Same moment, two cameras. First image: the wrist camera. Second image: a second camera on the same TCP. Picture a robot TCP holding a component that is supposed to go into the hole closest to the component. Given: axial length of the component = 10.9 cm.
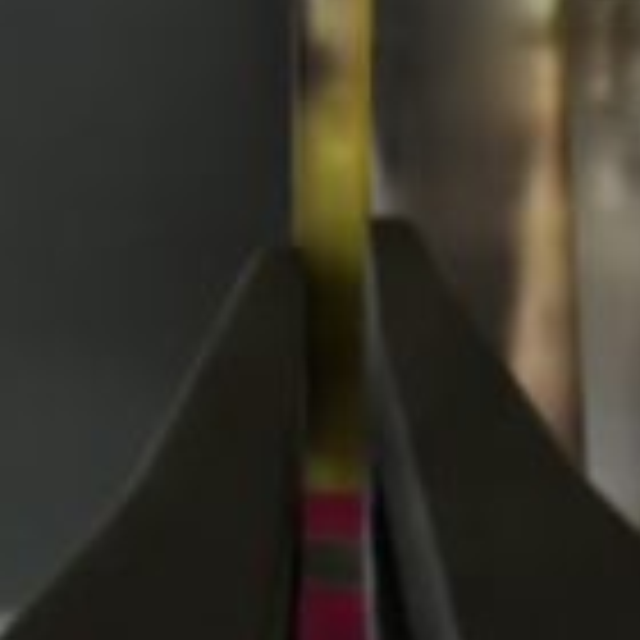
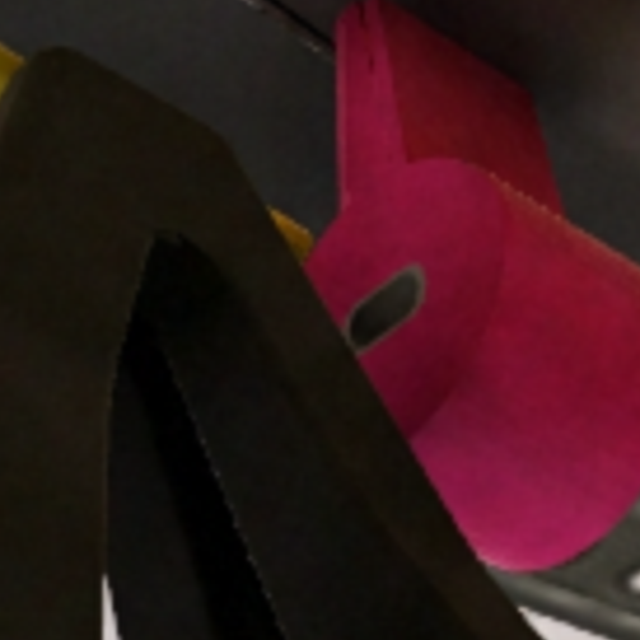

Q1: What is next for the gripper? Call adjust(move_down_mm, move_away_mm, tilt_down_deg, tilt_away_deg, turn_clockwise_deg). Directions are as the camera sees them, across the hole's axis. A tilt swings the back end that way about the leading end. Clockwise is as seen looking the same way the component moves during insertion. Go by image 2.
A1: adjust(-0.3, 0.0, 2, -3, 0)
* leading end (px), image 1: (332, 482)
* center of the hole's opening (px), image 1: (333, 561)
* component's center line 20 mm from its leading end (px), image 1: (336, 252)
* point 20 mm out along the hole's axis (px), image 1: (339, 355)
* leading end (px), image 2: (288, 262)
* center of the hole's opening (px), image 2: (383, 310)
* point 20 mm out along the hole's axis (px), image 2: (150, 177)
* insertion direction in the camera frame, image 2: [0.70, 0.50, 0.52]
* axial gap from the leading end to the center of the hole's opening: 8.2 mm
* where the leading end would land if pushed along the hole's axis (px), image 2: (380, 315)
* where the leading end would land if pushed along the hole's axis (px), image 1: (329, 563)
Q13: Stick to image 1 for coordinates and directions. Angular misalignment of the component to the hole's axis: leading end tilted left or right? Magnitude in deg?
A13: 0°
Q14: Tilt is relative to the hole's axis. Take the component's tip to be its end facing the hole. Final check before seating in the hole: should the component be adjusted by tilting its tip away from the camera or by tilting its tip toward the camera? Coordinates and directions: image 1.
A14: It should be adjusted by tilting its tip 3° away from the camera.
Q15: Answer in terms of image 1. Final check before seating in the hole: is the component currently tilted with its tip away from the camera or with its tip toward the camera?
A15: It is tilted with its tip 3° toward the camera.
